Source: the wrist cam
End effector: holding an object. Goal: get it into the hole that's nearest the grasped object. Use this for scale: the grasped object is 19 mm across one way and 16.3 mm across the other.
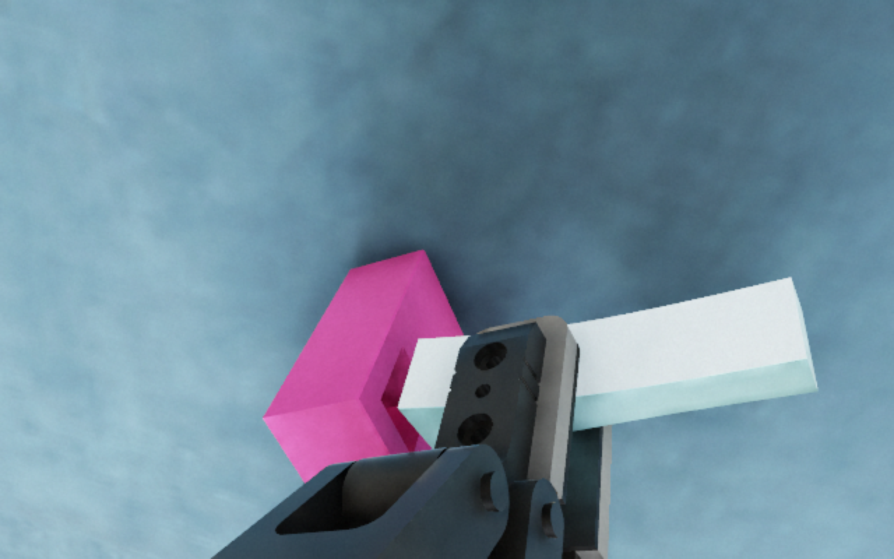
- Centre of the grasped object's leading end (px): [427, 395]
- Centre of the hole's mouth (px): [407, 399]
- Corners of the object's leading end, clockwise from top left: [418, 339], [453, 384], [436, 453], [397, 408]
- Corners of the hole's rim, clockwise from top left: [402, 345], [430, 399], [412, 457], [380, 399]
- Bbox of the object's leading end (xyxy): [397, 339, 453, 453]
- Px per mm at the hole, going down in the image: 4.4
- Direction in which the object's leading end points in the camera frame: [-0.86, 0.23, 0.46]
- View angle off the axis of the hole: 64 deg
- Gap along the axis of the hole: 8 mm
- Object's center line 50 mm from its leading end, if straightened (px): [657, 350]
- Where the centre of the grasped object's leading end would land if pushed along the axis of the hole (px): [394, 401]

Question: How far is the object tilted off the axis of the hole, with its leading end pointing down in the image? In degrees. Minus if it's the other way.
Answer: 0

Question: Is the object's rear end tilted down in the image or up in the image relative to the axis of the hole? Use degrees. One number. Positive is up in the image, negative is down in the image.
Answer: 0

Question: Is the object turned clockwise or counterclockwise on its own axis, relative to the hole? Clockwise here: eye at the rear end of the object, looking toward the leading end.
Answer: Counterclockwise

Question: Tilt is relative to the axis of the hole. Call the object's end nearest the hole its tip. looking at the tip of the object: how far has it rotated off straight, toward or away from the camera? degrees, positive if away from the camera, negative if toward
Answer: +7°

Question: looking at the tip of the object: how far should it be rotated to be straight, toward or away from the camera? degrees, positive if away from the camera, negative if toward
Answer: -7°

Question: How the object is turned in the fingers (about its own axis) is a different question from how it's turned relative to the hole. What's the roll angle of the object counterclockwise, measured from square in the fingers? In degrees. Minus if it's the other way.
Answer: 0

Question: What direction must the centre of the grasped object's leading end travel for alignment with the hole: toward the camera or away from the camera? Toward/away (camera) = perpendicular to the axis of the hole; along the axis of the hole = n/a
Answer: Away
